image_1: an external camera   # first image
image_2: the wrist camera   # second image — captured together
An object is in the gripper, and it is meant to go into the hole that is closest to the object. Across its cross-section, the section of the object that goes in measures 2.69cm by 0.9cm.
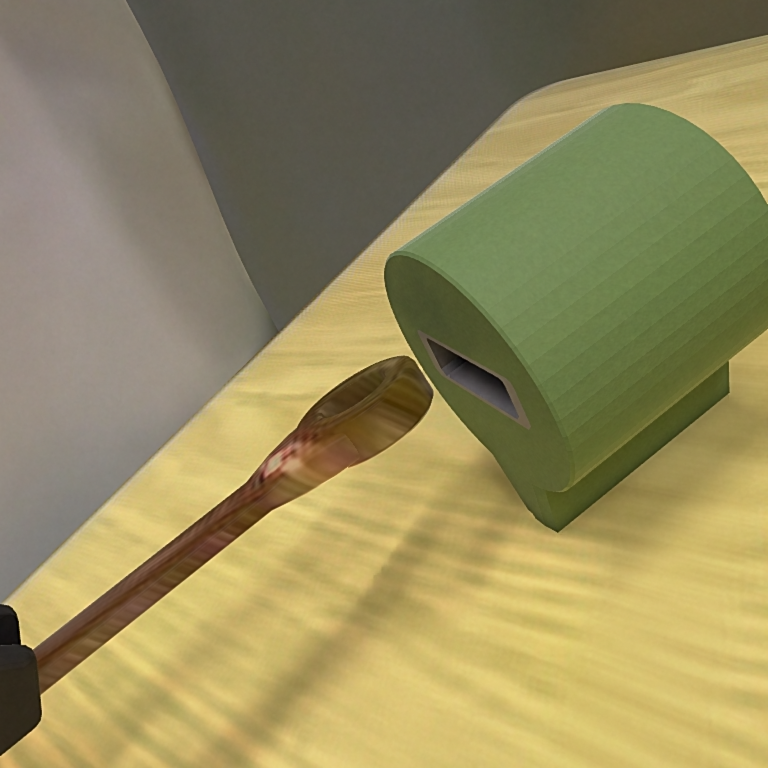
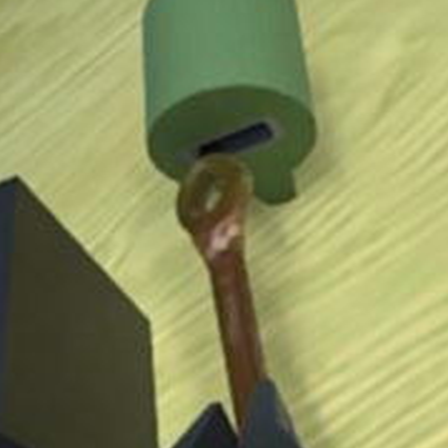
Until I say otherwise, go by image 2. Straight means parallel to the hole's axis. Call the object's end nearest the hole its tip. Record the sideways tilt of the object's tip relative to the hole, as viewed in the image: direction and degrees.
Left, 4.7°

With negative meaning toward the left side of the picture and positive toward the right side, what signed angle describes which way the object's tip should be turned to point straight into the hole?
+4.7°

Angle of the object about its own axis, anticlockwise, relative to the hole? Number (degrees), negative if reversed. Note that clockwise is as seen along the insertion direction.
15.3

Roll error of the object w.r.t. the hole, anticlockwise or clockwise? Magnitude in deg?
15.3° anticlockwise

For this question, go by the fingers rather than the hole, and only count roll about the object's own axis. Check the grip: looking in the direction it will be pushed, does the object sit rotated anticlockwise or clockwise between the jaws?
It sits rotated anticlockwise between the jaws.

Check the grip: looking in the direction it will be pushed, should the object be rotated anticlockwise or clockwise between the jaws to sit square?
It should be rotated clockwise between the jaws.

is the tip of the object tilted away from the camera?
yes

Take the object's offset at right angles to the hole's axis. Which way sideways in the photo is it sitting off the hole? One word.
left
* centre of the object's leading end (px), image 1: (416, 371)
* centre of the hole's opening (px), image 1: (470, 376)
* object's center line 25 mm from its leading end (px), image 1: (318, 449)
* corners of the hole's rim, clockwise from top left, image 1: (424, 336), (502, 379), (521, 422), (443, 373)
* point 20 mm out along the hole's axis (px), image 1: (387, 437)
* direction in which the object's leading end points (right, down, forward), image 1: [0.75, -0.59, 0.29]
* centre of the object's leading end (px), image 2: (207, 164)
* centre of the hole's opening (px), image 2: (231, 144)
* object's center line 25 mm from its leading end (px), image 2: (219, 227)
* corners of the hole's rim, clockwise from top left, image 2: (187, 151), (264, 120), (277, 137), (202, 166)
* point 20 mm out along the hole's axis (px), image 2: (237, 195)
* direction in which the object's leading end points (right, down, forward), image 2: [-0.15, -0.86, 0.49]
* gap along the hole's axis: 7 mm
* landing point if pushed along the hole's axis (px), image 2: (206, 147)
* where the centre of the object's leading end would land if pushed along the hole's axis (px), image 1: (443, 352)
